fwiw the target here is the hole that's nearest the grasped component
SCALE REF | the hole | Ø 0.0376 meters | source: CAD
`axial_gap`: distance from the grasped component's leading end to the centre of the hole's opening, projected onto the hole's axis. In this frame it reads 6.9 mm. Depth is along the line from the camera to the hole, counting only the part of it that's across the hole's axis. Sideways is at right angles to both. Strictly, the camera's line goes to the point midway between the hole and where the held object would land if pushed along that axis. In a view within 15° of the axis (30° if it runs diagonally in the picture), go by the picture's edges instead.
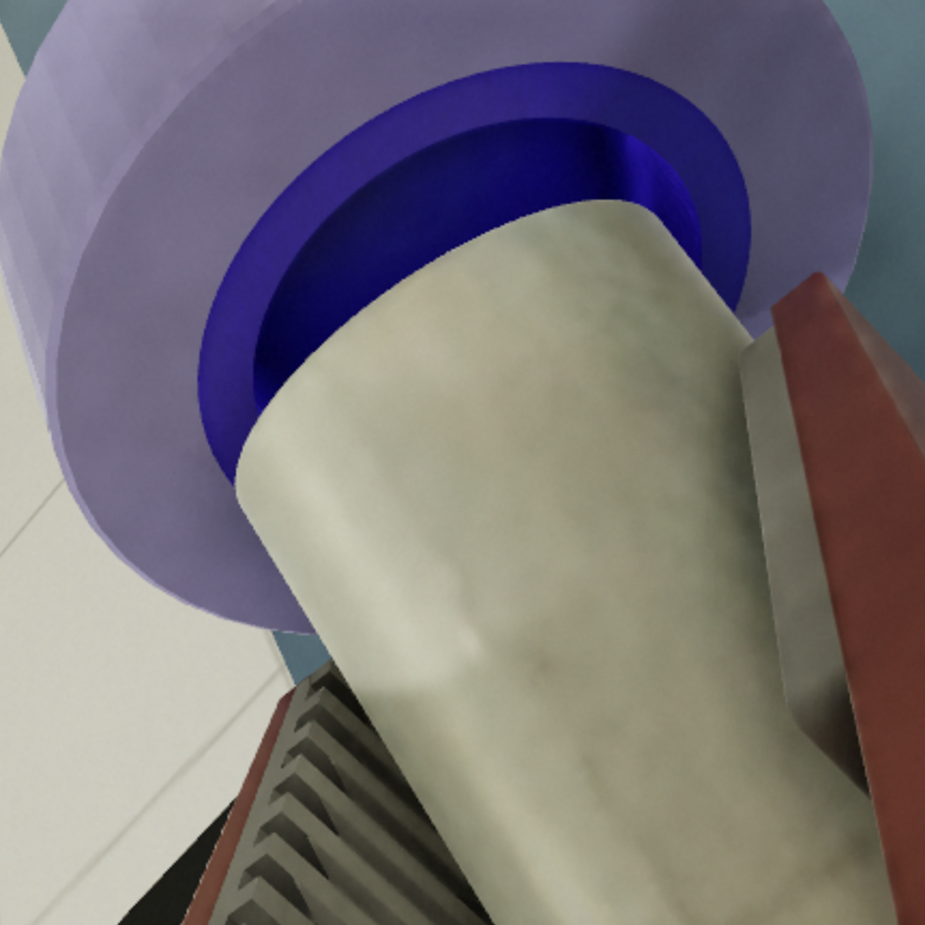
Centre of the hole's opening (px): (484, 333)
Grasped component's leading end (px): (450, 370)
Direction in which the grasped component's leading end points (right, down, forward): [-0.50, -0.79, 0.36]
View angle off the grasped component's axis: 69 deg
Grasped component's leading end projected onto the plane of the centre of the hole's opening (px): (416, 315)
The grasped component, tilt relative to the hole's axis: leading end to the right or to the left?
Left
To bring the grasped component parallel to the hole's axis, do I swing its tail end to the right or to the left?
Left
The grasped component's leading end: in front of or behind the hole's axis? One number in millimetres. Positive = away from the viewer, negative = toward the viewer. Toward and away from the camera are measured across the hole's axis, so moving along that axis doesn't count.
-6
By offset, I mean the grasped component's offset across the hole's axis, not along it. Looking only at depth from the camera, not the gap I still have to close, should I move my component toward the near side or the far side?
Toward the far side.
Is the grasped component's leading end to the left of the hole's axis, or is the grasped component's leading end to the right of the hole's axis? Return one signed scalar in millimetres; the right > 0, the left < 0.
-4
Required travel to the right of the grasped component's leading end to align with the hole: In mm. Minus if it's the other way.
4
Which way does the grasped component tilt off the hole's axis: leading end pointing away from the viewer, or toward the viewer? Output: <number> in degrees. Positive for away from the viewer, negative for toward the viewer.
-23
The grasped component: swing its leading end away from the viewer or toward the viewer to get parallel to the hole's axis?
Away
